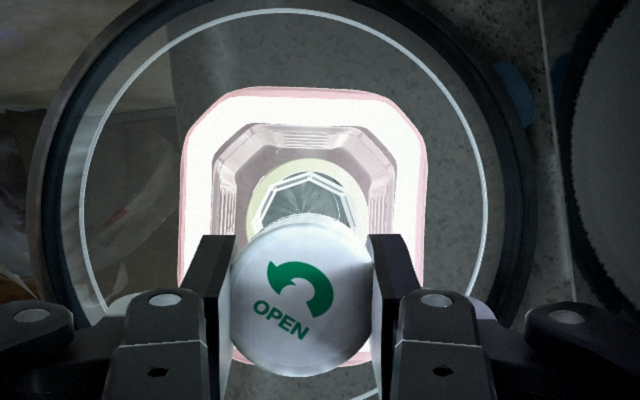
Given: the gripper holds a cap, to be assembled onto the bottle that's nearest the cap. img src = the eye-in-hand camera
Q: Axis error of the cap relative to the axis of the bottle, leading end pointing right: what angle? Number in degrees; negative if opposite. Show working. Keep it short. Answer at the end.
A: Leading end at [304, 284]
20 mm back along its center line: [304, 299]
If it were straight, that would be at [305, 295]
The difference has a component of 1.2 px left
At about 5.14 px/mm, that's 1.2 / 5.14 = 0.2 mm
Its tail end leans asin(0.2 / 20) = 1° that way, so its leading end points right
=> 1
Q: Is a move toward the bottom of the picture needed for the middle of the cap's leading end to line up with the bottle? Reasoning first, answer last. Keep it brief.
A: Leading end at [304, 284], bottle at [306, 226]
Gap along the axis ≈ 5.9 mm
Pushed straight on, it lands at [304, 282]
Its miss has a component of 55.5 px toward the bottom of the picture
Scale that way ≈ 4.36 px/mm
Offset = 55.5 / 4.36 = 12.7 mm
=> No
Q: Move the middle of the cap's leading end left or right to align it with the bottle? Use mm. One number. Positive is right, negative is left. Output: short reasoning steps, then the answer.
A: Leading end at [304, 284], bottle at [306, 226]
Gap along the axis ≈ 5.9 mm
Pushed straight on, it lands at [304, 282]
Its miss has a component of 1.9 px left
Scale that way ≈ 4.36 px/mm
Offset = 1.9 / 4.36 = 0.4 mm
=> 0.4
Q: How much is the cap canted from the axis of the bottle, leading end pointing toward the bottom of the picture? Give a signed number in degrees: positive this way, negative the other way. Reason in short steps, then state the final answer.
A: Leading end at [304, 284]
20 mm back along its center line: [304, 299]
If it were straight, that would be at [305, 295]
The difference has a component of 3.3 px toward the bottom of the picture
At about 5.14 px/mm, that's 3.3 / 5.14 = 0.6 mm
Its tail end leans asin(0.6 / 20) = 2° that way, so its leading end points toward the top of the picture
=> -2
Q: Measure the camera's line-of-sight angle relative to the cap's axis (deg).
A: 8°
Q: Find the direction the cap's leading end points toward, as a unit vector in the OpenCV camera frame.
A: [-0.02, -0.03, 1.00]
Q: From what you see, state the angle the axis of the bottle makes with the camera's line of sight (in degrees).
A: 2°
